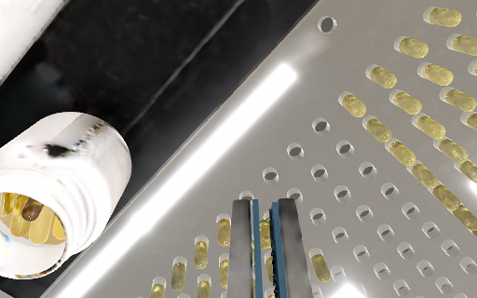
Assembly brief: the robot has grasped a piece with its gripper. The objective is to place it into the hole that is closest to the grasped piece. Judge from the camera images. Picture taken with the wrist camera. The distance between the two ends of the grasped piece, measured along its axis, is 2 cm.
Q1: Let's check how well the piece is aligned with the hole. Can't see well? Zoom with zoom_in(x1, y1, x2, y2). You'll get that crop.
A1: zoom_in(210, 160, 320, 270)
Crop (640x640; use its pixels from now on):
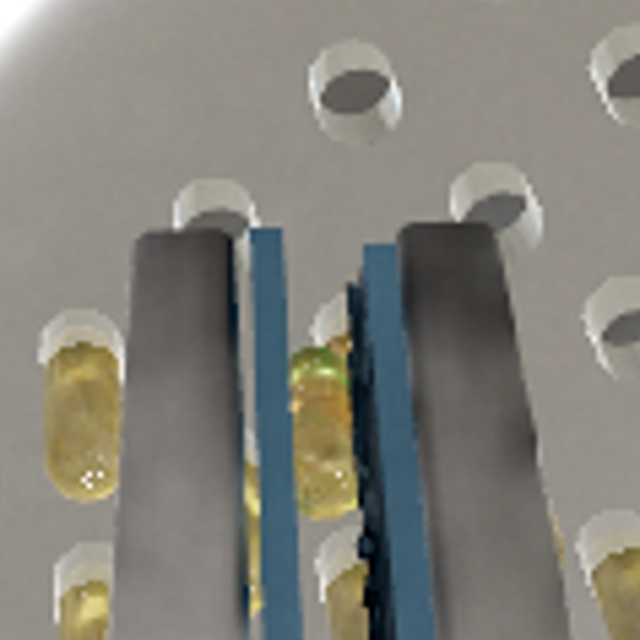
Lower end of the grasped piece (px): (314, 374)
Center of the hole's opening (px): (218, 245)
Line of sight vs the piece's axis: 20.3°
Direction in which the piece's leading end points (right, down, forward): [0.03, -0.18, 0.98]
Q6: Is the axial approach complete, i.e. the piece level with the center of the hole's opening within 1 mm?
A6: No
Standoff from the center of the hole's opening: 22.9 mm
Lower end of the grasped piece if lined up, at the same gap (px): (242, 403)
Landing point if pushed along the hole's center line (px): (282, 219)
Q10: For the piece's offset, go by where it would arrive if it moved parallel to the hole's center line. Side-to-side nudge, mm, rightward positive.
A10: -5.2 mm
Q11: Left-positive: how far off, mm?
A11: -5.2 mm
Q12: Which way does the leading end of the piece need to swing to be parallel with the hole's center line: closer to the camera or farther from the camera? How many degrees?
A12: Closer, 10.9°
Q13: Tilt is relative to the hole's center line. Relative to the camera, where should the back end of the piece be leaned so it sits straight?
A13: Away from the camera
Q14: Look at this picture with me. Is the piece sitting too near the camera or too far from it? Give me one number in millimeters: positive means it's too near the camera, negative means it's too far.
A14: +1.2 mm
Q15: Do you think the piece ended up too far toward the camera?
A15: Yes
